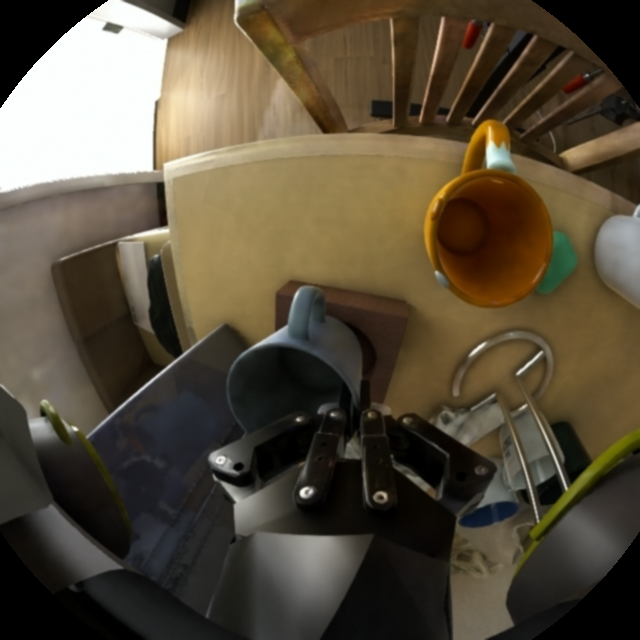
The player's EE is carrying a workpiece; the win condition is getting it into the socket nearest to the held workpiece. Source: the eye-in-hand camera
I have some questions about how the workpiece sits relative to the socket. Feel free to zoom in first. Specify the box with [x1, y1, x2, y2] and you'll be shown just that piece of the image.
[200, 230, 440, 470]
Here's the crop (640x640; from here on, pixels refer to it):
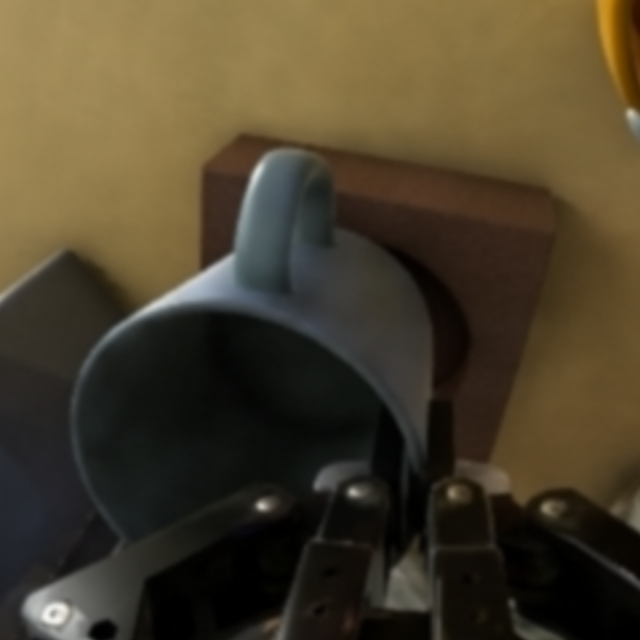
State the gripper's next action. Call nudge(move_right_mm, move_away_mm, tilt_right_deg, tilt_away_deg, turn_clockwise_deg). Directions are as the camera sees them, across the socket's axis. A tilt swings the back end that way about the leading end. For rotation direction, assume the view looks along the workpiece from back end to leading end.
nudge(12.5, 6.7, 2, 10, 0)
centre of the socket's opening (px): (352, 344)
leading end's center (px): (318, 334)
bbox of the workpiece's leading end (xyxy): [211, 225, 431, 431]
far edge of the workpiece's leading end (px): (281, 421)
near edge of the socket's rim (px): (394, 247)
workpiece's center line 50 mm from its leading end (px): (279, 402)
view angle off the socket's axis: 36°
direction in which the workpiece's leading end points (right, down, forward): [0.22, -0.26, 0.94]
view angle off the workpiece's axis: 26°
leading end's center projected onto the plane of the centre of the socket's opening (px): (326, 316)
